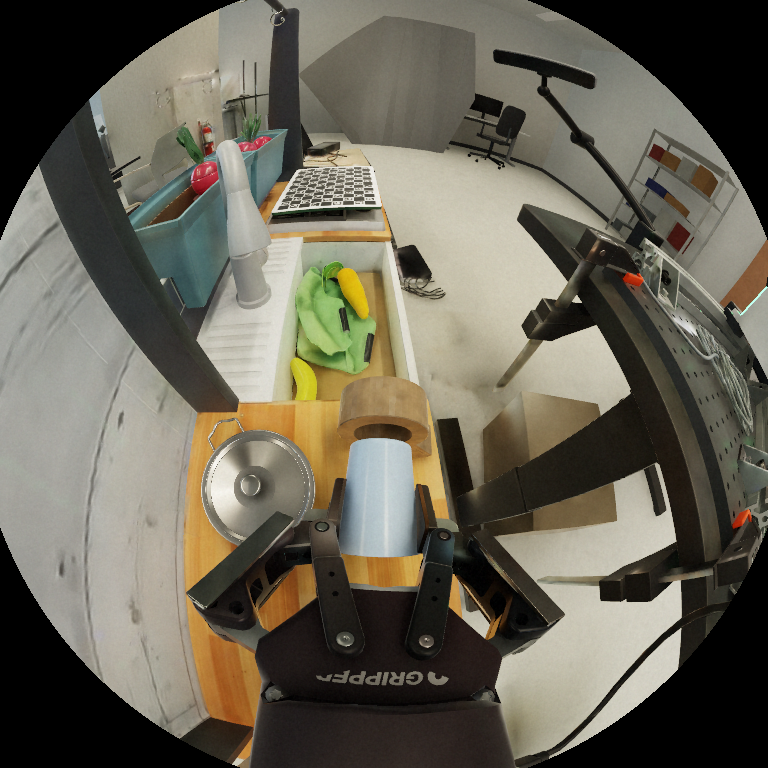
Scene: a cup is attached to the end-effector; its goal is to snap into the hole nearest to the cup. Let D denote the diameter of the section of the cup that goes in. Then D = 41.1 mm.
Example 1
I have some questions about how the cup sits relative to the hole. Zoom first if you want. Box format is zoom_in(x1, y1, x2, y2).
zoom_in(240, 300, 550, 610)
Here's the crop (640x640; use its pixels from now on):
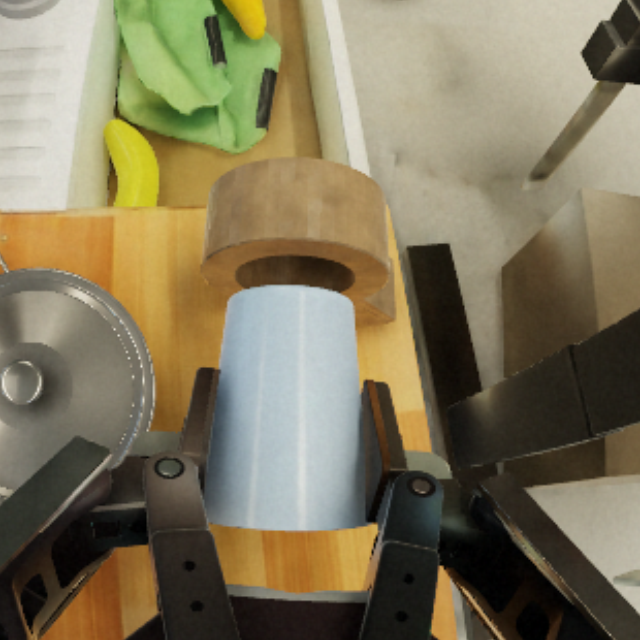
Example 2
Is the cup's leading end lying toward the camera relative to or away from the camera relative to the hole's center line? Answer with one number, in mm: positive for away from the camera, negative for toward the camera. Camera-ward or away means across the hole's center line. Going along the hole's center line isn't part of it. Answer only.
-27
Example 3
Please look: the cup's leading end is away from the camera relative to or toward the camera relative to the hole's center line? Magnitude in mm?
toward, 27 mm
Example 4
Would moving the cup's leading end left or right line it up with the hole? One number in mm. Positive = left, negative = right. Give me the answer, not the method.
-1
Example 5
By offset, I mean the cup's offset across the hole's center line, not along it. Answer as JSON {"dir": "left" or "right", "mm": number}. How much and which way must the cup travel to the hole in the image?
{"dir": "right", "mm": 1}
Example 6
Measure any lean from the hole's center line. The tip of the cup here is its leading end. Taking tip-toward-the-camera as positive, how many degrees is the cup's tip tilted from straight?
3 degrees
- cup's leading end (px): (290,303)
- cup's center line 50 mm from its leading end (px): (285,468)
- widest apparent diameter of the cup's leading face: 125 px
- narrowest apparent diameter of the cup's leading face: 35 px
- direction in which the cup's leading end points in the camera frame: [0.02, -0.87, 0.49]
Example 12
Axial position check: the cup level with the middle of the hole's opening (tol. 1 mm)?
no
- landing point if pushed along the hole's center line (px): (292,248)
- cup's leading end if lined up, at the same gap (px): (293,328)
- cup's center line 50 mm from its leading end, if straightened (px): (285,468)
